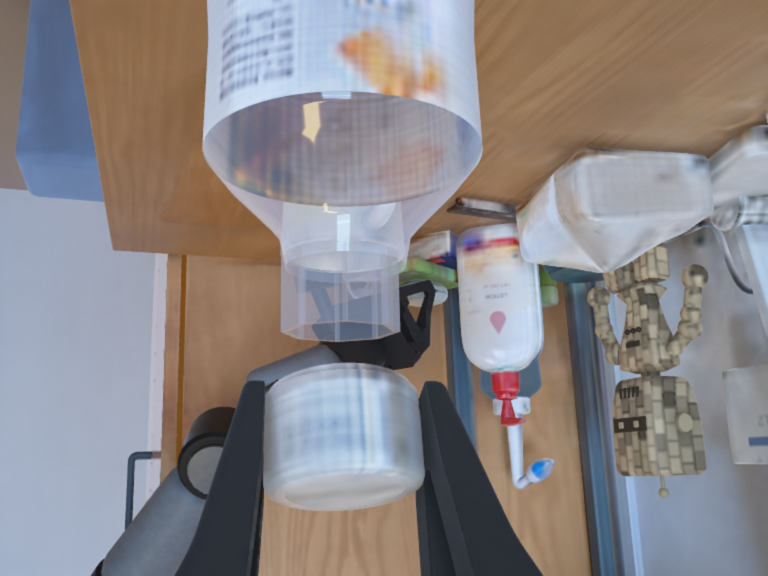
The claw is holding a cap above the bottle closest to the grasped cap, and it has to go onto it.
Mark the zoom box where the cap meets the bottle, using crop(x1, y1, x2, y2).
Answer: crop(180, 220, 460, 500)
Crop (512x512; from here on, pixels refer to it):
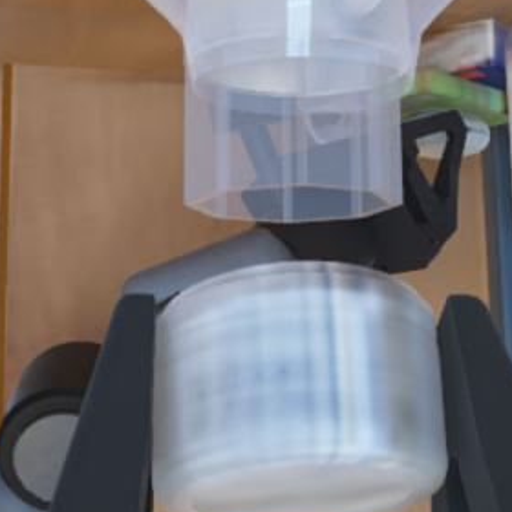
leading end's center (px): [292, 312]
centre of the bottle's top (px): [294, 204]
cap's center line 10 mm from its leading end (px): [297, 405]
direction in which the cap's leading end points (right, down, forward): [-0.08, -0.86, 0.51]
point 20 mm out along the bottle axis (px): [296, 388]
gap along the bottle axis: 13 mm
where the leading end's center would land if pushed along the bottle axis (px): [291, 194]

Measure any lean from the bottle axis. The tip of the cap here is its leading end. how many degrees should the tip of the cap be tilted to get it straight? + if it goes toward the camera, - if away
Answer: +17°

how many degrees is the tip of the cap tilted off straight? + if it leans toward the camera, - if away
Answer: -17°

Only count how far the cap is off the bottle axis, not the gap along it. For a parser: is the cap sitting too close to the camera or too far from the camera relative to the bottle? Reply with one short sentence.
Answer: It is too close to the camera.

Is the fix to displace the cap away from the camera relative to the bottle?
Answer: Yes

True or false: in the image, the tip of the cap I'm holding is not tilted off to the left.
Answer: False

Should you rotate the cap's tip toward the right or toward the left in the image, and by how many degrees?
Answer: Toward the right, 2°
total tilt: 17 deg
